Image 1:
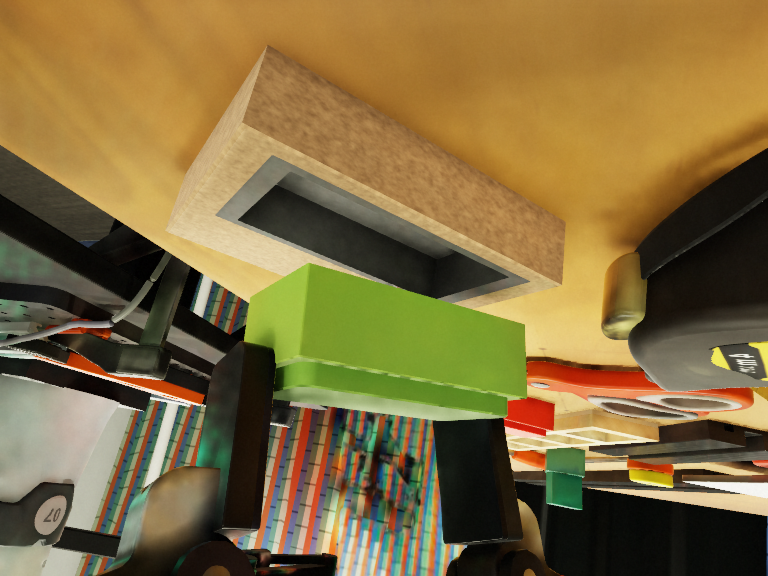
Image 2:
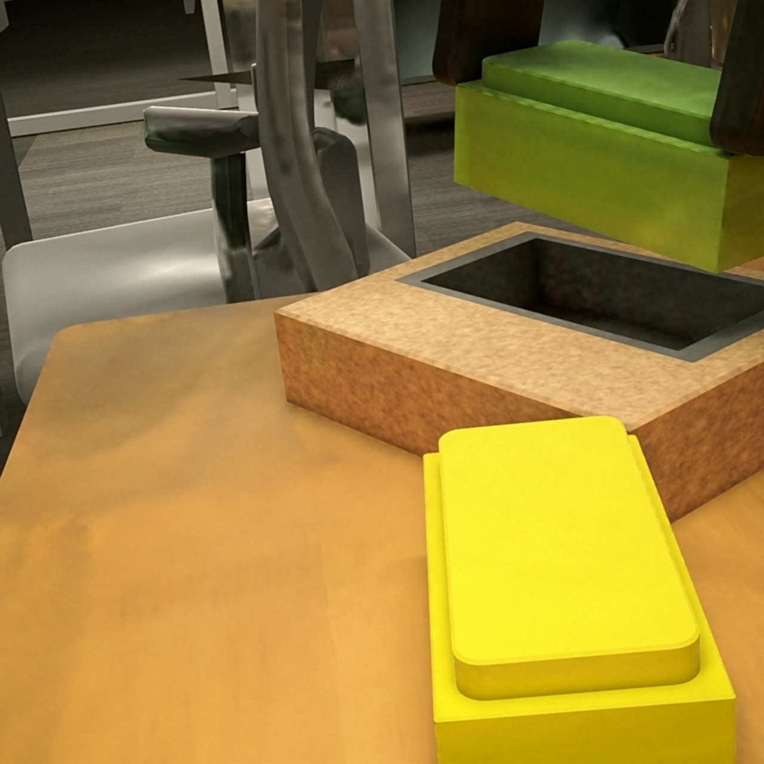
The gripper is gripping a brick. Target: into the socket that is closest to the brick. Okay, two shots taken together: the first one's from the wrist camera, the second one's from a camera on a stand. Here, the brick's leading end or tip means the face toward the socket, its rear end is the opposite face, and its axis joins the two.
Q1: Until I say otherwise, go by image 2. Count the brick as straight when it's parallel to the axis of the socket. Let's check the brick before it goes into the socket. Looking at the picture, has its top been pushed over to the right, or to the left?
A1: Right
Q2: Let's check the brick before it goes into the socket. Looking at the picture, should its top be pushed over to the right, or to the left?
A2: Left
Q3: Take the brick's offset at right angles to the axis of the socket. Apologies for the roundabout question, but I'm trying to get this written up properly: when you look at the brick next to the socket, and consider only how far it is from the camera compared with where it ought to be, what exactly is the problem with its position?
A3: It's too close to the camera
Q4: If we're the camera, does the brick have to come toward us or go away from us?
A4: away from us
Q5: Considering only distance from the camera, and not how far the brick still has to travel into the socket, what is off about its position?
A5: It is too close to the camera
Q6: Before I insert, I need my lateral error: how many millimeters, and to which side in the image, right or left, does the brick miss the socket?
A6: 7 mm, right
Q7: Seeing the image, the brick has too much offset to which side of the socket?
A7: The right
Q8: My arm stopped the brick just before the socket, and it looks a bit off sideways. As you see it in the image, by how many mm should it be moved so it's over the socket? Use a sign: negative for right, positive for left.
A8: +7 mm
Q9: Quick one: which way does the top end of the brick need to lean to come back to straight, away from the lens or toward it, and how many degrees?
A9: Away from the lens, 2.6°
